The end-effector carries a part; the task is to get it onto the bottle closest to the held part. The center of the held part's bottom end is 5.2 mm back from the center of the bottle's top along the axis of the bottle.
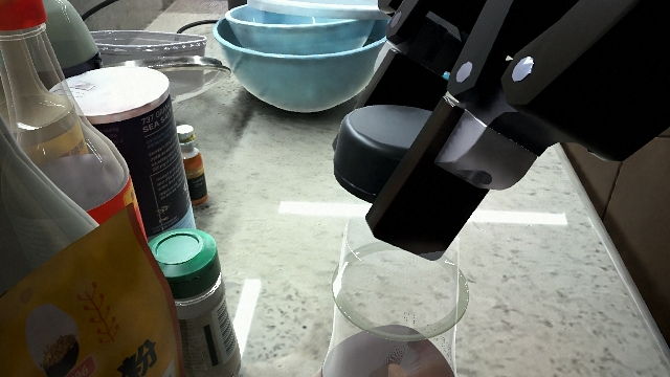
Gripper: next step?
Tilt the part's tail end 6 degrees left and 8 degrees to the near side, pivoting on its bottom. Move the part 18.5 mm to the near side. Then push it straight on.
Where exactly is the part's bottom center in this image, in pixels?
(400, 178)
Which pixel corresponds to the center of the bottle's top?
(401, 233)
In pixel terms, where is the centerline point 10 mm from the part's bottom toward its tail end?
(406, 147)
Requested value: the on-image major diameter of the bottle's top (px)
117 px
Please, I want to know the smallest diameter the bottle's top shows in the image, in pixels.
73 px
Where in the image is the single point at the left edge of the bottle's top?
(343, 228)
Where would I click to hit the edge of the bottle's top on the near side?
(398, 272)
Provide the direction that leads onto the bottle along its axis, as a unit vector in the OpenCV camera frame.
[0.01, 0.83, 0.56]
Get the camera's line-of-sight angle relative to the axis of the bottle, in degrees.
51 degrees
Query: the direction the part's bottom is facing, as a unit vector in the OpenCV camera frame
[-0.12, 0.88, 0.46]
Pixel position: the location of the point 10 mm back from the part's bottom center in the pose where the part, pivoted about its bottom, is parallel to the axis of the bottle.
(402, 148)
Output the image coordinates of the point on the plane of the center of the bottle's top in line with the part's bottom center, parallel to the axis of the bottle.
(399, 193)
